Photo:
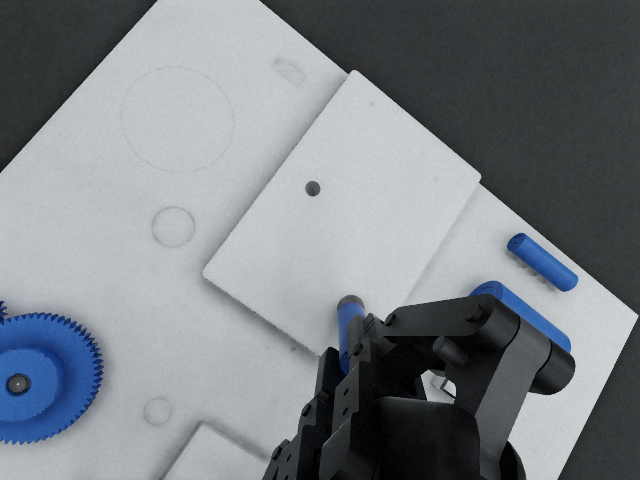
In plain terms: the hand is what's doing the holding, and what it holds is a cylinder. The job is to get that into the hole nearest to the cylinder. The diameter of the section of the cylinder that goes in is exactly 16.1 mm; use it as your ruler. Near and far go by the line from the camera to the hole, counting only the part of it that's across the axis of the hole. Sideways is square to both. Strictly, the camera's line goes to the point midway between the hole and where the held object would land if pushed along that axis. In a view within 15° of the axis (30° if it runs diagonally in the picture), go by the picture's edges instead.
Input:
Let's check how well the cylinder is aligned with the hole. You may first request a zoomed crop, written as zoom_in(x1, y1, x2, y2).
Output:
zoom_in(290, 260, 390, 360)
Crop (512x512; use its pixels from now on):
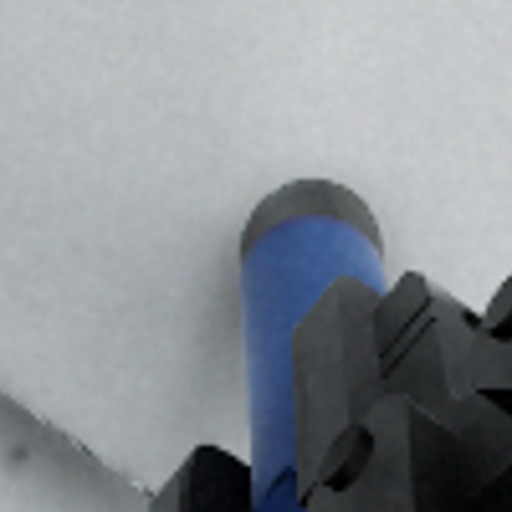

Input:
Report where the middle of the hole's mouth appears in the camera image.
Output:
(312, 253)

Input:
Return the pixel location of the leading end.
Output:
(311, 280)

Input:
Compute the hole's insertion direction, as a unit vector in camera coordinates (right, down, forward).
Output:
[-0.23, 0.06, 0.97]

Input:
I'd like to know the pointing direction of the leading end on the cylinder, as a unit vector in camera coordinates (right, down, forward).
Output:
[0.00, -0.25, 0.97]

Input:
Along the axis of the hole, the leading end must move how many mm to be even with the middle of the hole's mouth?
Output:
5.0 mm

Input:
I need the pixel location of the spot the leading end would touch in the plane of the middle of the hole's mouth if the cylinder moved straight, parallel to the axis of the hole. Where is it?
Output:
(297, 275)

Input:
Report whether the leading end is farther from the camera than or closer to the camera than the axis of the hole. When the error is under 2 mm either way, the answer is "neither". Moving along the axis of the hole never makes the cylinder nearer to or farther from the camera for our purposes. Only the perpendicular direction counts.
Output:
neither

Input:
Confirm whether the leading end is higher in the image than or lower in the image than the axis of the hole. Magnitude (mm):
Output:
2.8 mm lower

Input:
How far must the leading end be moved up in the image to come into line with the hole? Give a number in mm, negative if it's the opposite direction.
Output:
2.8

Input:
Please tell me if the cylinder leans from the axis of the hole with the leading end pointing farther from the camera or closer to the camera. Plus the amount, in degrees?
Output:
7° farther

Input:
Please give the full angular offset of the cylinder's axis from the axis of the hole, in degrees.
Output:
22
